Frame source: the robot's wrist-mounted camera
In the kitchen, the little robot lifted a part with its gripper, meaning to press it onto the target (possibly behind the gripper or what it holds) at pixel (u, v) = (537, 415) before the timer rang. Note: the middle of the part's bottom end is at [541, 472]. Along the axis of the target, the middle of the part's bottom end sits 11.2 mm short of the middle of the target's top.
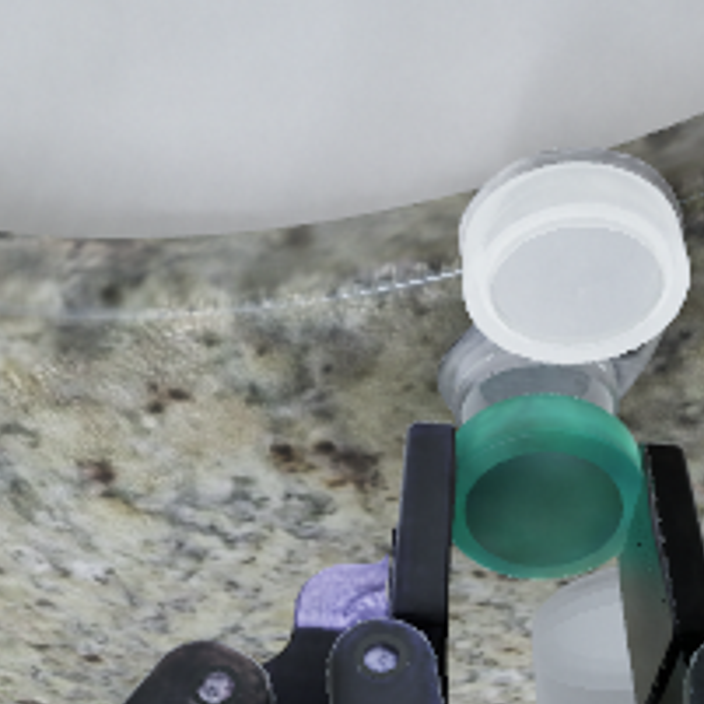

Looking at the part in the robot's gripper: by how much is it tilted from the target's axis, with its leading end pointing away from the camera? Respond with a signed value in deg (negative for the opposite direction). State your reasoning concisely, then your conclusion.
Leading end at [541, 472]
10 mm back along its center line: [544, 517]
If it were straight, that would be at [546, 527]
The difference has a component of 8.8 px nearer to the camera
At about 3.48 px/mm, that's 8.8 / 3.48 = 2.5 mm
Its rear end leans asin(2.5 / 10) = 14° that way, so its leading end points further from the camera
=> 14
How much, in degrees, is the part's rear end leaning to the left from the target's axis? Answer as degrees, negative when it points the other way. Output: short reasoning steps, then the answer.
Leading end at [541, 472]
10 mm back along its center line: [544, 517]
If it were straight, that would be at [546, 527]
The difference has a component of 1.2 px to the left
At about 6.76 px/mm, that's 1.2 / 6.76 = 0.2 mm
Its rear end leans asin(0.2 / 10) = 1° that way, so its leading end points to the right
=> 1
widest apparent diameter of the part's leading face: 198 px
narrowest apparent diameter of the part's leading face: 149 px
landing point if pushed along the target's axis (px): [537, 414]
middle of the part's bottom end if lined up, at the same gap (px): [541, 472]
